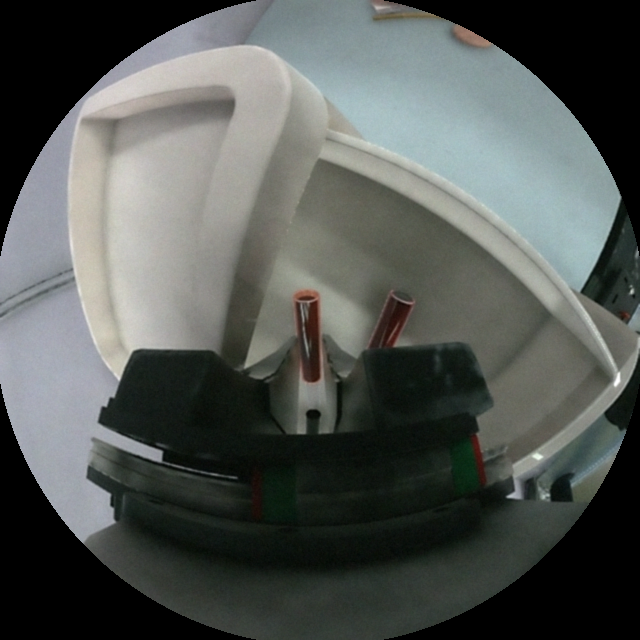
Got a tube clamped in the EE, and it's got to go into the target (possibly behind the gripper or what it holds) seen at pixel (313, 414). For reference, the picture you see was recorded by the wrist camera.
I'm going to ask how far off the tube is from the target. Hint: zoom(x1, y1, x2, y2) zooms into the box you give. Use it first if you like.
zoom(260, 350, 360, 450)
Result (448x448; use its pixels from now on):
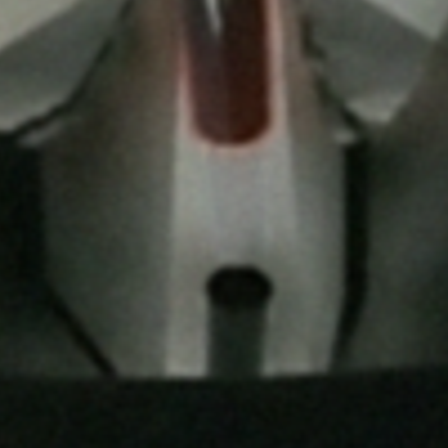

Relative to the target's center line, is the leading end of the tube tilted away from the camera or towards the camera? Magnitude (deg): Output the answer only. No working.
7.8° away

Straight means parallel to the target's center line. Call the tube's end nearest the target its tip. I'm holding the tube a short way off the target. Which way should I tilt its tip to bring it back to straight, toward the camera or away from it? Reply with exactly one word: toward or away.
toward

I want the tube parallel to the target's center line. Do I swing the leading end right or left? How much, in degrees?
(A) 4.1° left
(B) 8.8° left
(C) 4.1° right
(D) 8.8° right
A

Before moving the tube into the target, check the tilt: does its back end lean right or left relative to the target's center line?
Left
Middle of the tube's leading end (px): (242, 245)
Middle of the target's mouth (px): (238, 288)
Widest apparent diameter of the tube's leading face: 56 px
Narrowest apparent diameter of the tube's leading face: 45 px
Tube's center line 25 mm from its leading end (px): (235, 161)
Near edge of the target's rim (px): (237, 310)
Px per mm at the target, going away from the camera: 3.8
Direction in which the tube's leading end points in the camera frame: [0.02, 0.83, 0.56]
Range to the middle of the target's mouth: 20.3 cm
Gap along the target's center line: 15.5 mm
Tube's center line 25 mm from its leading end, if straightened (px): (246, 147)
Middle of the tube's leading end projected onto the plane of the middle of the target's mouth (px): (239, 297)
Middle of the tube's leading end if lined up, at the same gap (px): (241, 235)
